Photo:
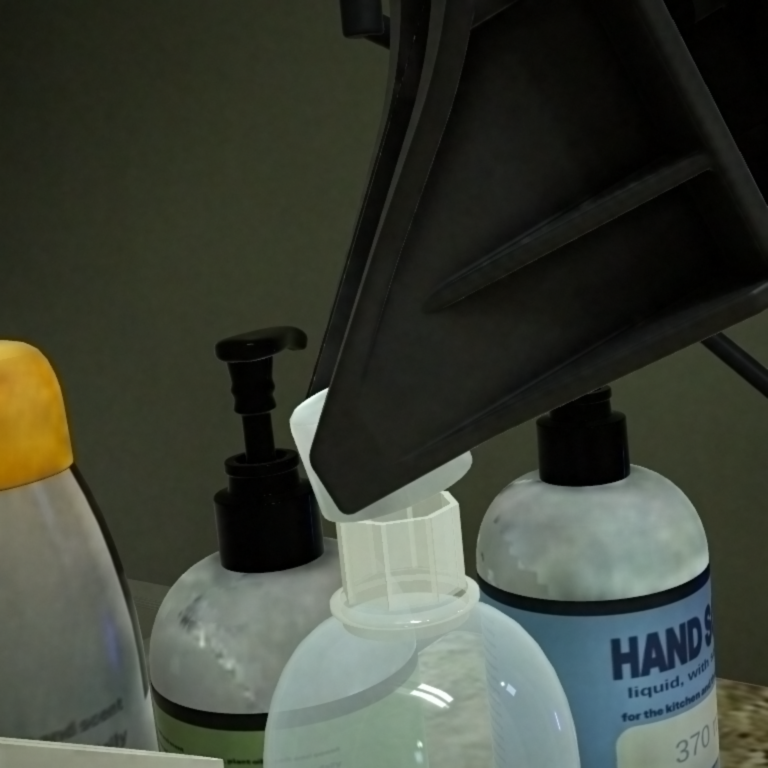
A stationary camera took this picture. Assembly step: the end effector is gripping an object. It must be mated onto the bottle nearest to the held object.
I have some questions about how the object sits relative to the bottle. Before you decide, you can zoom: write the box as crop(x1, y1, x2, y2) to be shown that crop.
crop(290, 410, 510, 630)
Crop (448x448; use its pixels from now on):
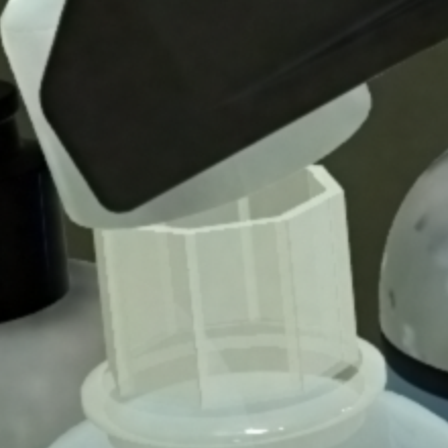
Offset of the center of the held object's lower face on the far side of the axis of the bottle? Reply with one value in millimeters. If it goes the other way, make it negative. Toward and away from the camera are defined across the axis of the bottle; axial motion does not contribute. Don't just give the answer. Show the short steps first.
Lower end at (219, 155), bottle at (214, 194)
Gap along the axis ≈ 4.3 mm
Pushed straight on, it lands at (223, 201)
Its miss has a component of 8.0 px towards the camera
Scale that way ≈ 3.09 px/mm
Offset = 8.0 / 3.09 = 2.6 mm
=> -2.6
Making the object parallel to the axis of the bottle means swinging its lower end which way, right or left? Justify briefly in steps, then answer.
Lower end at (219, 155)
10 mm back along its center line: (180, 53)
If it were straight, that would be at (208, 45)
The difference has a component of 28.8 px left
At about 11.34 px/mm, that's 28.8 / 11.34 = 2.5 mm
Its rear end leans asin(2.5 / 10) = 14° that way, so its lower end points right
=> left
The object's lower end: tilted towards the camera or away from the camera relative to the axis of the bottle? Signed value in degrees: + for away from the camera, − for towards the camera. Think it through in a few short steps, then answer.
If it were straight, the object would be seen about 75° from end-on
It's seen about 73° from end-on
Its rear end leans 75 - 73 = 2° towards the camera, so its lower end points away from the camera
=> 2
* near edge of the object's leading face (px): (226, 206)
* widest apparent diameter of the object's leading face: 325 px
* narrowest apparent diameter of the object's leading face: 93 px
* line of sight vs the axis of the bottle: 74°
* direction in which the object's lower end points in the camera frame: [0.35, 0.92, 0.20]
